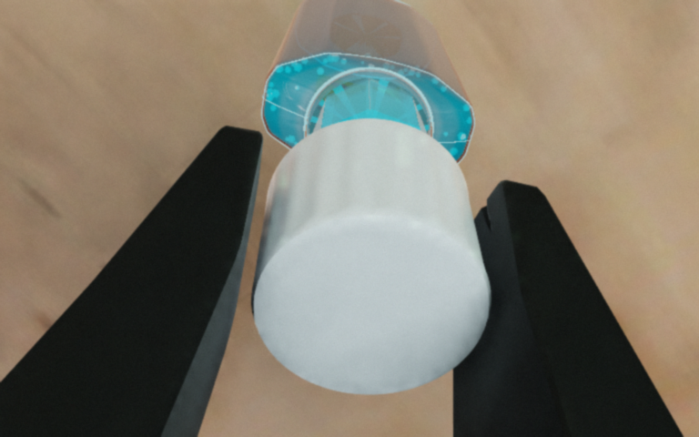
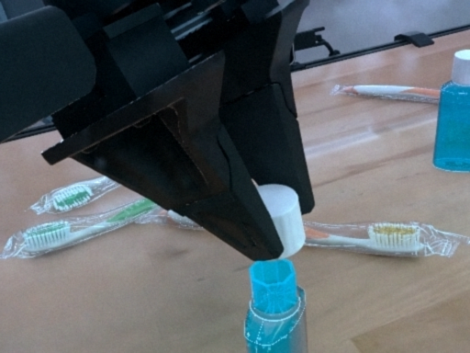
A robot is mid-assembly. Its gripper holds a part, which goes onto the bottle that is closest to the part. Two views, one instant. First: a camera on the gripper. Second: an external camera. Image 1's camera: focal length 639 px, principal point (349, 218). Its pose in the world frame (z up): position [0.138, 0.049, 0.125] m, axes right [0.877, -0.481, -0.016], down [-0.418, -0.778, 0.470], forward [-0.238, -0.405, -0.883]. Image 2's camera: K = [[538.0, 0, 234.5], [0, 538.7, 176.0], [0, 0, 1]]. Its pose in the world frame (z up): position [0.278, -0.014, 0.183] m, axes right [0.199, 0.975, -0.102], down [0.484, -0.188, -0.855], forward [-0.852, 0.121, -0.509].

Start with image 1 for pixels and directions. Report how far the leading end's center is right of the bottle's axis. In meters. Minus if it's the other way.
-0.0005
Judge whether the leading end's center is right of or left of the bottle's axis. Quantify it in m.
Left, 0.0005 m
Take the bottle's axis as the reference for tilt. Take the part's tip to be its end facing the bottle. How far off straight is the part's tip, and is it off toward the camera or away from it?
5°, toward the camera
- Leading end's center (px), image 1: (367, 209)
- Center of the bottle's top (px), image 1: (370, 172)
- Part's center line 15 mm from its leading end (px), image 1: (370, 292)
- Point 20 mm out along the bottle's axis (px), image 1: (372, 247)
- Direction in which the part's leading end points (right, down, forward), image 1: [0.01, -0.54, 0.84]
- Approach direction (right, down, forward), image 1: [0.02, -0.47, 0.88]
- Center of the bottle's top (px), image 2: (272, 270)
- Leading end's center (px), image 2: (274, 241)
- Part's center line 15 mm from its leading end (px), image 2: (268, 207)
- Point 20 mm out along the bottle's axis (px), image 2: (268, 228)
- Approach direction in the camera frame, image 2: [0.10, 0.85, 0.51]
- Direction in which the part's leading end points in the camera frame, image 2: [0.19, 0.85, 0.49]
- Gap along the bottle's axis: 0.0140 m
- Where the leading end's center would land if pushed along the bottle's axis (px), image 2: (276, 270)
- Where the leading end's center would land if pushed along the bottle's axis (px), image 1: (366, 161)
